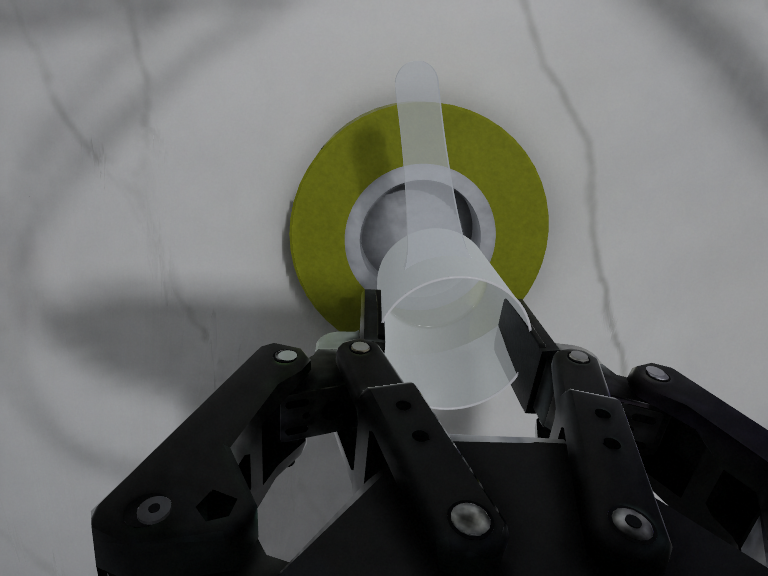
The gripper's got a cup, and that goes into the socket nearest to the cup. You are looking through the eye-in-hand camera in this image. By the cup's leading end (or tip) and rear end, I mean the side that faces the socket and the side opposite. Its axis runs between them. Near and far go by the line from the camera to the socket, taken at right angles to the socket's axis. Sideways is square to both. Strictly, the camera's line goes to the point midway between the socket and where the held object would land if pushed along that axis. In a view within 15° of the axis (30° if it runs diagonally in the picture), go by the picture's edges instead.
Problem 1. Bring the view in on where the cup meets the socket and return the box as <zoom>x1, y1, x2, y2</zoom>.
<zoom>250, 100, 560, 410</zoom>
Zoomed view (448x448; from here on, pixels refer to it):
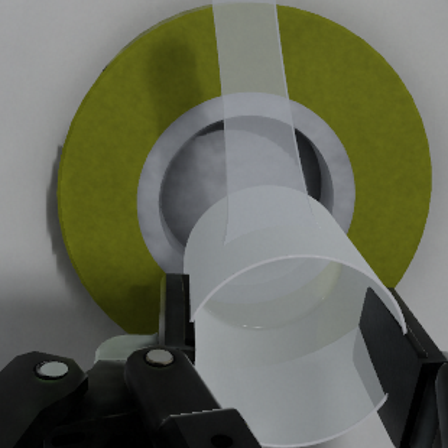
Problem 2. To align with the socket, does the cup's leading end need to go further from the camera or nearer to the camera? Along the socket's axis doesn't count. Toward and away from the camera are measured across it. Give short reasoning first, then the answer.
Leading end at (263, 259), socket at (246, 204)
Gap along the axis ≈ 12.0 mm
Pushed straight in, it lands at (257, 245)
Its miss has a component of 41.9 px further from the camera
Scale that way ≈ 3.34 px/mm
Offset = 41.9 / 3.34 = 12.5 mm
Answer: nearer
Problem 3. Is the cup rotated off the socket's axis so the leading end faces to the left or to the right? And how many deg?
2° right
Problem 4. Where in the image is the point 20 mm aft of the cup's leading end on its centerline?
(274, 294)
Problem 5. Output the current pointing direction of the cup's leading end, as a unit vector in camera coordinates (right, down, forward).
[-0.04, -0.43, 0.90]
